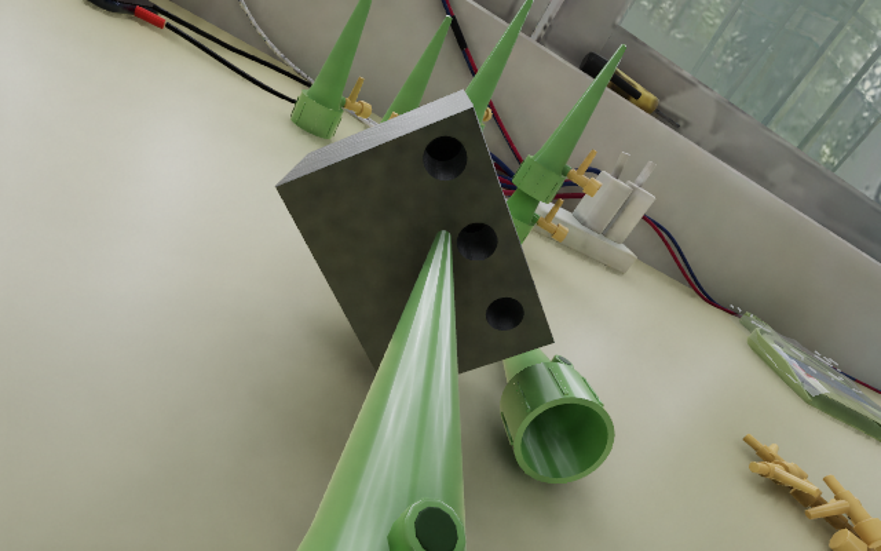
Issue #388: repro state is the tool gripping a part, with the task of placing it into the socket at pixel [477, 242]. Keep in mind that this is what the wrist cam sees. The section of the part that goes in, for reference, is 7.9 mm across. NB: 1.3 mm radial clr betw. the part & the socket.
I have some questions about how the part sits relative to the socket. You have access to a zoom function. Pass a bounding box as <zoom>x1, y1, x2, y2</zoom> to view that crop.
<zoom>360, 130, 550, 320</zoom>
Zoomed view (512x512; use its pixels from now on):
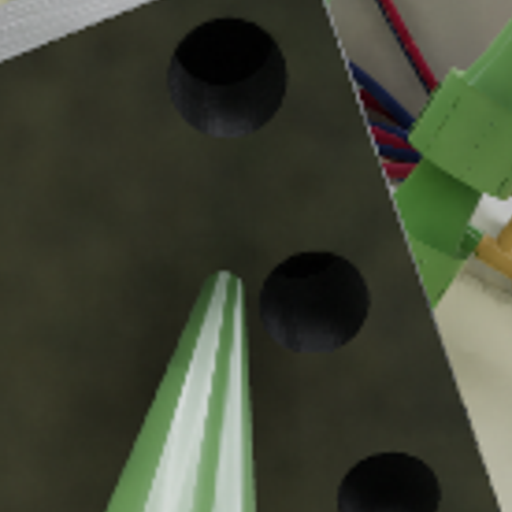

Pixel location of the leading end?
(224, 284)

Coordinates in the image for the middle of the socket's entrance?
(314, 303)

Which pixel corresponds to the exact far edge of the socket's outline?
(320, 353)

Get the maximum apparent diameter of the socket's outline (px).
111 px

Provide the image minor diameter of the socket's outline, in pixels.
102 px

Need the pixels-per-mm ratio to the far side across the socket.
9.9

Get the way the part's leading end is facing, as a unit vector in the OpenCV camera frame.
[0.10, -0.57, 0.81]

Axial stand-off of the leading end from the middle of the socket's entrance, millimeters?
2.3 mm

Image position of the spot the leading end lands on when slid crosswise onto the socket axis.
(316, 312)

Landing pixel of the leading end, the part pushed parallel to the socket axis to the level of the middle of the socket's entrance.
(224, 275)

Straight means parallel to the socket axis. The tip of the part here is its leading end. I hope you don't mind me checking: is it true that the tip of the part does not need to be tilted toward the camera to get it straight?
Yes

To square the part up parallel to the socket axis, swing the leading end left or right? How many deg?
Left, 8°

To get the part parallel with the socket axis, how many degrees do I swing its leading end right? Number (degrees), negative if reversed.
-8

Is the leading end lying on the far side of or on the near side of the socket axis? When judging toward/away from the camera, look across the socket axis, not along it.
Near side

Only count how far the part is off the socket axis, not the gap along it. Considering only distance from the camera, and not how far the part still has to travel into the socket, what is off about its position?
It is too close to the camera
